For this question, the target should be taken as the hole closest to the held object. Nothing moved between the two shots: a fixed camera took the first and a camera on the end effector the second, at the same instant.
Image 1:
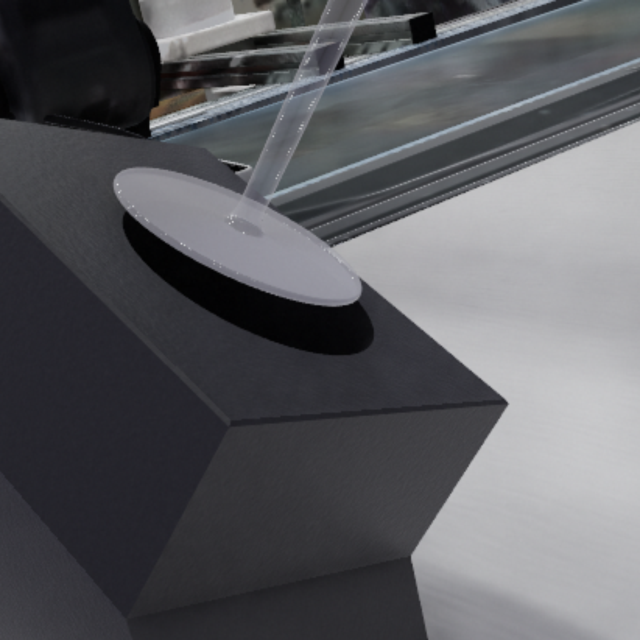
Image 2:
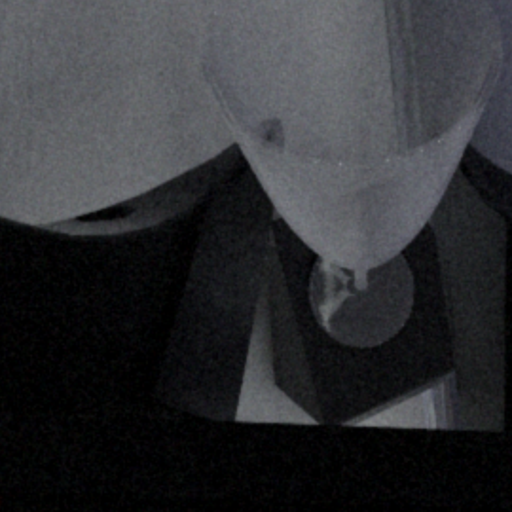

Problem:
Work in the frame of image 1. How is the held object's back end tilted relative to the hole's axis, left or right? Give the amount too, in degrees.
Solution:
1° left

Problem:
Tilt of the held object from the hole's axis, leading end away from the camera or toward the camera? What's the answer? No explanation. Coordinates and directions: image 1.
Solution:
Toward

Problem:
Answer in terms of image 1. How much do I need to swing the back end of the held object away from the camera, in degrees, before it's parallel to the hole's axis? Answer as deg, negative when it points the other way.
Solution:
-3

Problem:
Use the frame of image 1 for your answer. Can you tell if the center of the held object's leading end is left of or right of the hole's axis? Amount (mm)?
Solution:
5.8 mm left

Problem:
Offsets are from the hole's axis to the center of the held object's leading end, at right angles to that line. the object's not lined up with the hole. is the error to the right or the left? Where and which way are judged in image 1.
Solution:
to the left

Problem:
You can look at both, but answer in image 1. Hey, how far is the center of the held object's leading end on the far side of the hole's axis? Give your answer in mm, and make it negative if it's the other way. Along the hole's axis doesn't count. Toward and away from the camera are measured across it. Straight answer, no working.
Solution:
6.9

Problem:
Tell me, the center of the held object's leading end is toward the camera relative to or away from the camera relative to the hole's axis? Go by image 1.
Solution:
Away
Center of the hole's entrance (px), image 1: [250, 274]
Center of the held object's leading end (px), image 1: [238, 237]
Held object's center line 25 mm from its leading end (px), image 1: [288, 129]
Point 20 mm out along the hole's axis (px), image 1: [294, 190]
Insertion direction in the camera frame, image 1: [-0.43, 0.79, 0.45]
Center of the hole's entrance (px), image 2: [358, 271]
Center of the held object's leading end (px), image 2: [361, 286]
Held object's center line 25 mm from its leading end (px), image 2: [360, 275]
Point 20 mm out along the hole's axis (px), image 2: [358, 259]
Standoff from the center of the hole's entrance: 3.4 mm
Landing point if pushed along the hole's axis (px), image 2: [361, 288]
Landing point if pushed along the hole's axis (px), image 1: [231, 251]

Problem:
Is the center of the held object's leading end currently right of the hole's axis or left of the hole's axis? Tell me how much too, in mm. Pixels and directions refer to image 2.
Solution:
1.1 mm right
